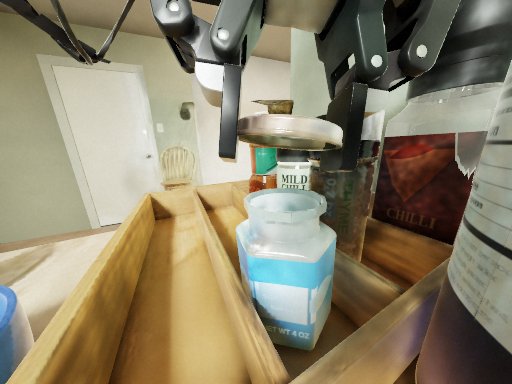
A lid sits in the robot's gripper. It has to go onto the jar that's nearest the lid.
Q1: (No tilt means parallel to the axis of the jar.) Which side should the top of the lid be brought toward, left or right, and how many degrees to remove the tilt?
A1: Left, 8°
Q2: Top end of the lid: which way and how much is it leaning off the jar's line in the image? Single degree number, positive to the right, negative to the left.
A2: 8°
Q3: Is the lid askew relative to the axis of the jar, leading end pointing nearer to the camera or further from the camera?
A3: nearer
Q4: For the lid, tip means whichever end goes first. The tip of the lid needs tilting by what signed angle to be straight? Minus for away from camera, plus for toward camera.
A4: -6°
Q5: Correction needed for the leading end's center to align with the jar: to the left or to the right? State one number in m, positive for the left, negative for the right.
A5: 0.0004
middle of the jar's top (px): (283, 197)
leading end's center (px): (284, 144)
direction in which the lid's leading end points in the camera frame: [-0.11, 0.98, 0.18]
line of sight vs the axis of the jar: 72 deg
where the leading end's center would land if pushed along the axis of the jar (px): (284, 197)
